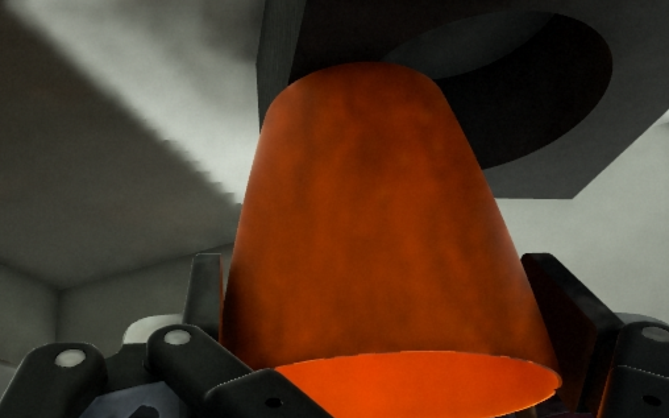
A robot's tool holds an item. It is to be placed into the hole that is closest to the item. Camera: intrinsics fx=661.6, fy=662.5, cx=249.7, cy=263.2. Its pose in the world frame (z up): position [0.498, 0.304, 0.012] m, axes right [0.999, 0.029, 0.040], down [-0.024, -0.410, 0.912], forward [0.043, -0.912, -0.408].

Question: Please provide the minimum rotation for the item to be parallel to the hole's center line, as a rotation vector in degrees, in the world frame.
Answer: [1, 2, 0]
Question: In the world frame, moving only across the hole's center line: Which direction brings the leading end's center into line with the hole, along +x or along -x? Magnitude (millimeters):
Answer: 33.2 mm +x
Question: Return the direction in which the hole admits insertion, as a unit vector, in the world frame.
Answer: [0.00, 0.00, -1.00]
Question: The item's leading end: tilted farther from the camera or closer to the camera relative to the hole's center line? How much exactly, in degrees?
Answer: 1° farther
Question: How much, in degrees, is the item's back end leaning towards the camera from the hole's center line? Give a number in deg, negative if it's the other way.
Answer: +1
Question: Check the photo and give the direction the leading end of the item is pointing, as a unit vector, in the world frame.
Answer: [0.03, -0.01, -1.00]
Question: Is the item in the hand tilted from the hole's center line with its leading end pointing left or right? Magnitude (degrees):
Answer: 1° right
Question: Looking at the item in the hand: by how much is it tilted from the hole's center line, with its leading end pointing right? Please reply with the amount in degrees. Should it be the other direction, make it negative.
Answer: +1
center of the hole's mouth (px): (470, 107)
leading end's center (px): (353, 121)
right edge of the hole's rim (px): (611, 77)
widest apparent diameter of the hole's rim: 278 px
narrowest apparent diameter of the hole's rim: 150 px
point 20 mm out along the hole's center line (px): (483, 168)
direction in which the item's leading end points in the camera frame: [-0.01, -0.91, 0.42]
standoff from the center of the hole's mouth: 2.5 mm
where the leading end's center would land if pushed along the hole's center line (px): (352, 114)
